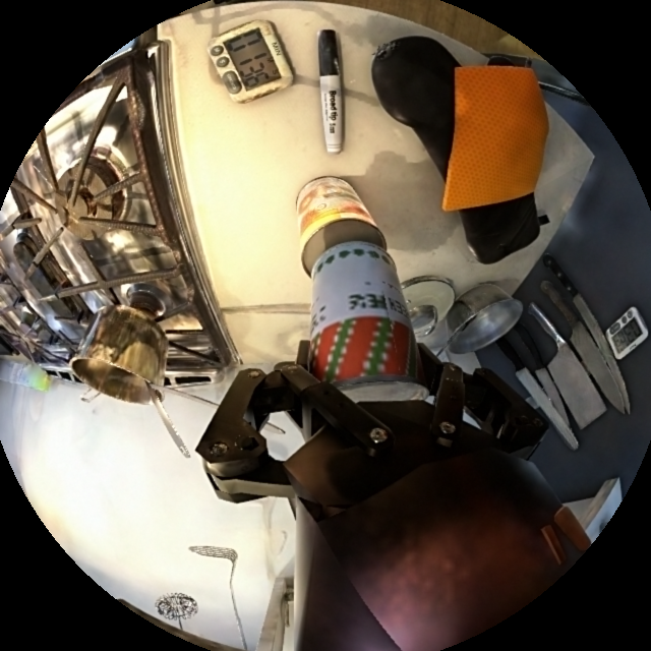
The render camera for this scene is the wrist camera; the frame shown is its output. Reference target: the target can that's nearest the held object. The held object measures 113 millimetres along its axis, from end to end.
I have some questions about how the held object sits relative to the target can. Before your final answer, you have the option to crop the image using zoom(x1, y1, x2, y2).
zoom(190, 170, 510, 490)
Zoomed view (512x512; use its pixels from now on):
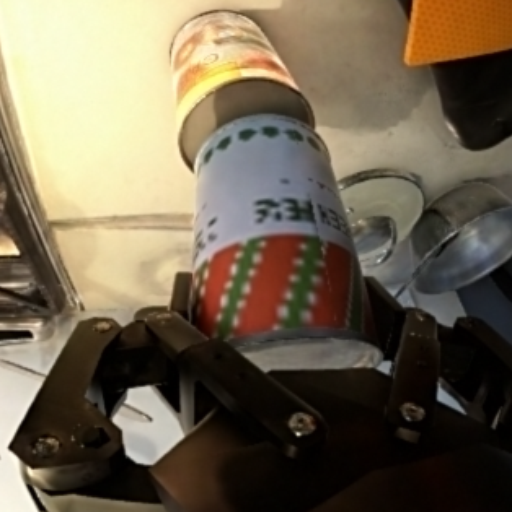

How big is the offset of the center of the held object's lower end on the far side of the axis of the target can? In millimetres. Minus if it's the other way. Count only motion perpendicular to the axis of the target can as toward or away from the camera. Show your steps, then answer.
Leading end at (263, 170), target can at (248, 139)
Gap along the axis ≈ 9.2 mm
Pushed straight on, it lands at (259, 159)
Its miss has a component of 22.6 px farther from the camera
Scale that way ≈ 1.36 px/mm
Offset = 22.6 / 1.36 = 16.6 mm
Final answer: 16.6

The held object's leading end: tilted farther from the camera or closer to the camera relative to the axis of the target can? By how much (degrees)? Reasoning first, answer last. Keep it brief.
If it were straight, the held object would be seen about 45° from end-on
It's seen about 42° from end-on
Its back end leans 45 - 42 = 3° closer to the camera, so its leading end points farther from the camera
Final answer: farther, 3 degrees

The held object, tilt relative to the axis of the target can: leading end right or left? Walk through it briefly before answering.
Leading end at (263, 170)
50 mm back along its center line: (272, 242)
If it were straight, that would be at (286, 243)
The difference has a component of 13.2 px left
At about 2.15 px/mm, that's 13.2 / 2.15 = 6.1 mm
Its back end leans asin(6.1 / 50) = 7° that way, so its leading end points right
Final answer: right

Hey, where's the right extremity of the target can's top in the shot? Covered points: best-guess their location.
(315, 119)

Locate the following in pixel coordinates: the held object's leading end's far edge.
(276, 214)

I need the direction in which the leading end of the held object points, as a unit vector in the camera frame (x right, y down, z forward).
[0.00, -0.80, 0.60]

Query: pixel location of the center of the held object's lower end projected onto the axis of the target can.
(252, 150)
